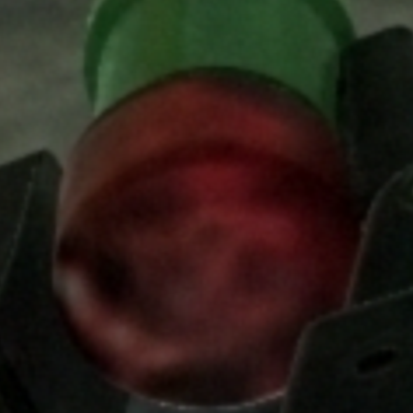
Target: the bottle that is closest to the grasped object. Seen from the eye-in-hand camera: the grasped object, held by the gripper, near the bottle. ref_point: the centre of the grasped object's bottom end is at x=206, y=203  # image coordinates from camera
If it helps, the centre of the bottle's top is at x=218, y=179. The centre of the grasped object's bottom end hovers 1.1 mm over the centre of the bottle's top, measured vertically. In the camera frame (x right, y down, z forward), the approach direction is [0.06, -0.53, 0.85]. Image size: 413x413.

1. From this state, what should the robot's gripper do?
Swing the grasped object's rear end 4° to the left and 2° further from the camera, pivoting on its leading end. Shift the grasped object 0.9 mm to the right and 1.8 mm nearer to the camera. Then push it straight on.
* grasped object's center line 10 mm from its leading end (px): x=212, y=269
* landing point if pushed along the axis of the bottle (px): x=206, y=196
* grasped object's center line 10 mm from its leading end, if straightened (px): x=202, y=273
